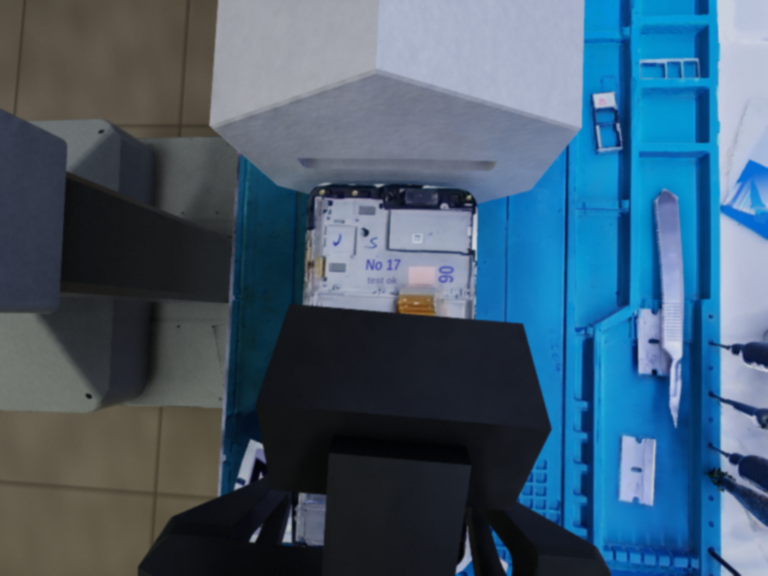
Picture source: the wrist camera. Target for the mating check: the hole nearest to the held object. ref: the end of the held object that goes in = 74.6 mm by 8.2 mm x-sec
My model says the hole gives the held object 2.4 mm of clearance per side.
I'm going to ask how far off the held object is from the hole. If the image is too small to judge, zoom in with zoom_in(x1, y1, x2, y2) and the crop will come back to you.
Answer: zoom_in(210, 50, 580, 420)
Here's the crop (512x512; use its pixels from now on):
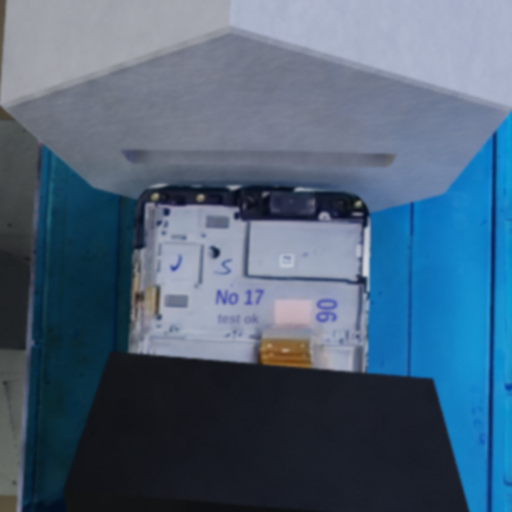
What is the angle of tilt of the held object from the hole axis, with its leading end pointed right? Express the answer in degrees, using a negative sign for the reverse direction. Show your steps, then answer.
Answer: Leading end at [253, 187]
50 mm back along its center line: [246, 343]
If it were straight, that would be at [246, 343]
The difference has a component of 0.3 px right
At about 3.17 px/mm, that's 0.3 / 3.17 = 0.1 mm
Its tail end leans asin(0.1 / 50) = 0° that way
So: 0
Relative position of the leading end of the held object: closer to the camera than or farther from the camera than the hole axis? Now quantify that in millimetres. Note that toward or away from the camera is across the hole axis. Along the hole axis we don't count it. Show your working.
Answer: Leading end at [253, 187], hole at [256, 158]
Gap along the axis ≈ 3.9 mm
Pushed straight in, it lands at [253, 175]
Its miss has a component of 17.3 px farther from the camera
Scale that way ≈ 1.03 px/mm
Offset = 17.3 / 1.03 = 16.8 mm
So: Farther, 16.8 mm
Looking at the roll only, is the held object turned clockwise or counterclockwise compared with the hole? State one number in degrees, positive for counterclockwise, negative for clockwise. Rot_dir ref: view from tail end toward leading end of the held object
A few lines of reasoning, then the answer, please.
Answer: Across its leading end, its midline runs from [154, 183] to [352, 191]
Matched to the hole, that would run from [156, 185] to [353, 189]
So it's rolled about 5° clockwise
So: -5
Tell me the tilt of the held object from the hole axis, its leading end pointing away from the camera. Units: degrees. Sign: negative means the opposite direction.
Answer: 0
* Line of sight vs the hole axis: 71°
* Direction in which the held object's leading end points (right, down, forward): [0.04, -1.00, 0.05]
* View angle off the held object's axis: 74°
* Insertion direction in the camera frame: [0.05, -1.00, 0.06]
